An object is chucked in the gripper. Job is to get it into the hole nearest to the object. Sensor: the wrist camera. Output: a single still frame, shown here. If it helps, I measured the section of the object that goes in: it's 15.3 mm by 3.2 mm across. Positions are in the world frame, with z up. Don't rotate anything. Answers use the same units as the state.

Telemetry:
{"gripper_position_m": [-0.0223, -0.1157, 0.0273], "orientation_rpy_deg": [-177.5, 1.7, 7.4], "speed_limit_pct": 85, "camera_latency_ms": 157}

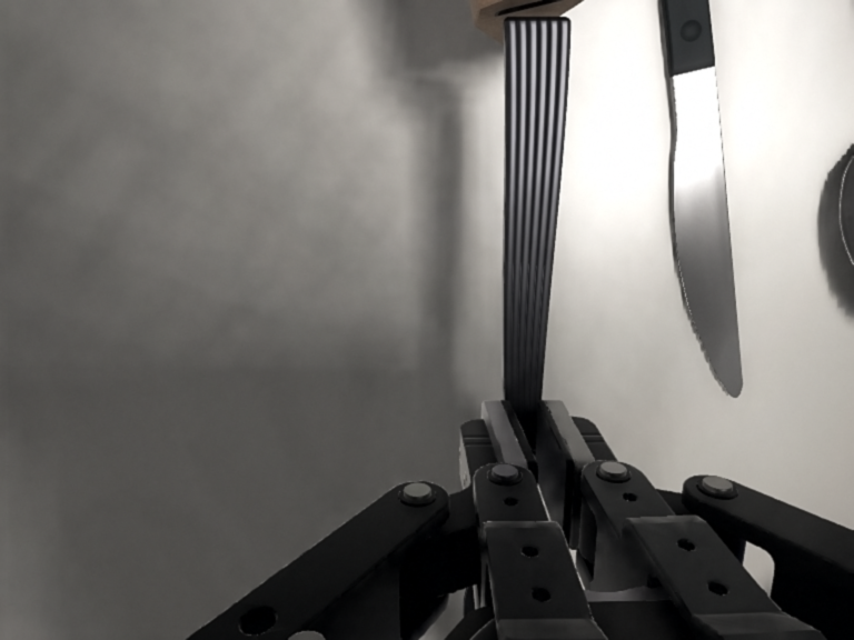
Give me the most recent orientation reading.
[-177.5, 1.7, 7.4]

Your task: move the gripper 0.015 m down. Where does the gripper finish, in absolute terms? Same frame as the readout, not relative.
[-0.0223, -0.1157, 0.0123]
